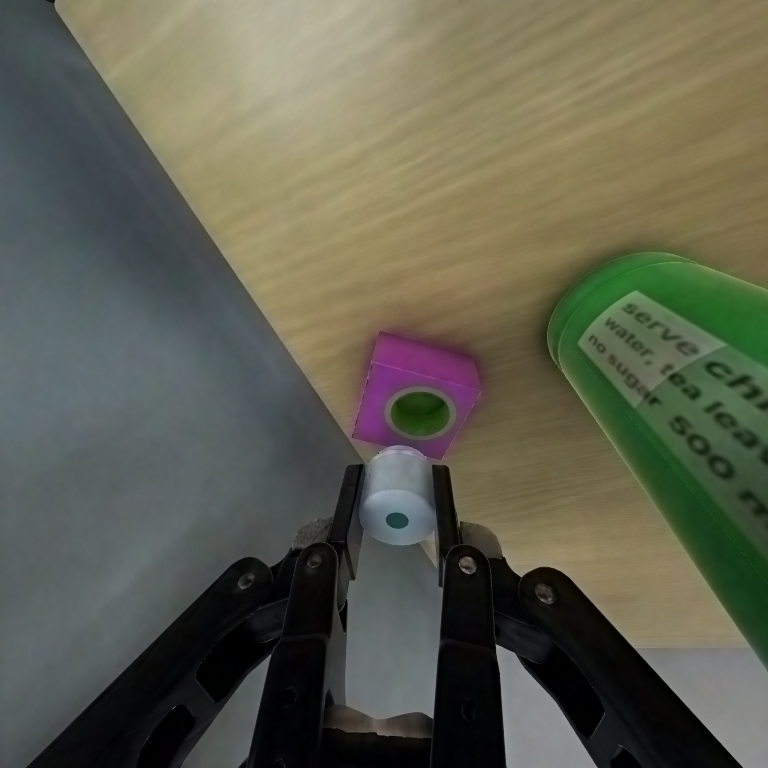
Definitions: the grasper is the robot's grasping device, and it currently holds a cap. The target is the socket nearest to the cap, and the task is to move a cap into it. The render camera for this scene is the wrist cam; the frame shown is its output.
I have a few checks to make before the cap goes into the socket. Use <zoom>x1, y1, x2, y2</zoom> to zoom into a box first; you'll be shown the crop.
<zoom>250, 370, 510, 630</zoom>
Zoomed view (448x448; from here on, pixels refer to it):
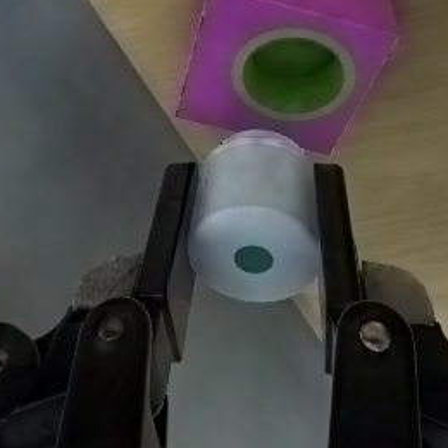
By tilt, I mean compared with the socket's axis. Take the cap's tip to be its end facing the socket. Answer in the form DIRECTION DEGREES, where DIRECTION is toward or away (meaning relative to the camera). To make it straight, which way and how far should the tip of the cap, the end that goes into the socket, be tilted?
toward 10
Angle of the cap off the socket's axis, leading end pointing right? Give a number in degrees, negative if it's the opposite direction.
0
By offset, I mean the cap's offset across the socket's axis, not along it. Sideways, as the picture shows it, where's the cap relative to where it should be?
Too far left
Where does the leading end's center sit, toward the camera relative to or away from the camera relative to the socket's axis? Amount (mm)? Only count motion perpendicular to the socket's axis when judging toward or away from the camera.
Away, 3.5 mm
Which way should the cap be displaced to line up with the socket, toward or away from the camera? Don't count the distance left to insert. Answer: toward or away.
toward
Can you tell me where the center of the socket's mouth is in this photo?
(292, 77)
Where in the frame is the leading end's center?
(260, 167)
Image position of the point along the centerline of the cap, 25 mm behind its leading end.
(254, 245)
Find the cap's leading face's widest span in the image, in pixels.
96 px
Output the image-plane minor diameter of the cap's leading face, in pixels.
74 px
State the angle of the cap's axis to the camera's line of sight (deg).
42°
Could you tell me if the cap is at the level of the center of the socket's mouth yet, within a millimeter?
No
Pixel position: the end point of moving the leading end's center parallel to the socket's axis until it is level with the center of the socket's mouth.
(265, 84)
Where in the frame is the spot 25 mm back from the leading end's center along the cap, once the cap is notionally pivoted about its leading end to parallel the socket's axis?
(254, 257)
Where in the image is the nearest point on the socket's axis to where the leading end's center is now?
(292, 161)
